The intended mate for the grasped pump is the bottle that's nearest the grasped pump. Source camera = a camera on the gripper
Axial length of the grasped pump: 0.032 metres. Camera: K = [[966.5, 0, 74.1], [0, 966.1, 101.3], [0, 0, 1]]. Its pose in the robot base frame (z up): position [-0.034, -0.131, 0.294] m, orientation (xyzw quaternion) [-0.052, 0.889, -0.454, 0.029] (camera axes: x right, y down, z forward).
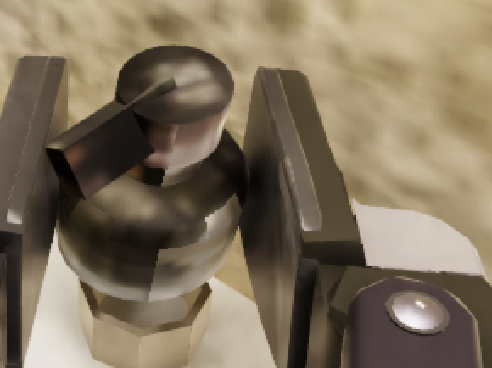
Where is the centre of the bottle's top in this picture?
(144, 284)
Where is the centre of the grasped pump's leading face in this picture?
(144, 230)
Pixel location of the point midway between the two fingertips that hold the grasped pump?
(154, 135)
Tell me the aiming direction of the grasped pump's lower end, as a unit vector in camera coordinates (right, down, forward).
[-0.07, 0.68, 0.73]
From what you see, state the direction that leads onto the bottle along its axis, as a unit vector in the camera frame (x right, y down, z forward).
[0.00, 0.81, 0.59]
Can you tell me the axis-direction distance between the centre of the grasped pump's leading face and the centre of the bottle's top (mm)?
11
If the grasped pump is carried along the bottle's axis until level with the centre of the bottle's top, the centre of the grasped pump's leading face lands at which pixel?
(141, 284)
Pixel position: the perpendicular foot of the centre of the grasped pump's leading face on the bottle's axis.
(147, 230)
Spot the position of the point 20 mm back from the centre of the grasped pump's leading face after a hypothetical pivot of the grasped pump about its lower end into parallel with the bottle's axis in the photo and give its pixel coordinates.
(150, 117)
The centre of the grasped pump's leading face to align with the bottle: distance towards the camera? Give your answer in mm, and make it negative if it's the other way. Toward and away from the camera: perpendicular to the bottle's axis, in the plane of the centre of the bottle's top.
0
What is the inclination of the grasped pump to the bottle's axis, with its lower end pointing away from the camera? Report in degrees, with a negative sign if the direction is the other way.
11
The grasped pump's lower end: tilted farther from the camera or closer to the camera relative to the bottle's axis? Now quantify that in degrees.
11 degrees farther
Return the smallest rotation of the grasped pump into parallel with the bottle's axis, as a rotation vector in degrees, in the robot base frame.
[10, 5, 0]
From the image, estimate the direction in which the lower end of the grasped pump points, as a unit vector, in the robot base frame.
[0.09, -0.18, -0.98]
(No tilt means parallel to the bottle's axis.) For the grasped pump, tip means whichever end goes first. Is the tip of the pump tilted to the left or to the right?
The tip is tilted to the left.
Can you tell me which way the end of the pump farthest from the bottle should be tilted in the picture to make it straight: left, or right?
Left
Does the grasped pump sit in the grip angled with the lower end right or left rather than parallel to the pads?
Left
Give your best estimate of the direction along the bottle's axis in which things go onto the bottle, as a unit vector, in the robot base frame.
[0.00, 0.00, -1.00]
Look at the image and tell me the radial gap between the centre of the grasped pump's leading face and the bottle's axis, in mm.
0
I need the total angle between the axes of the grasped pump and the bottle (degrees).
12
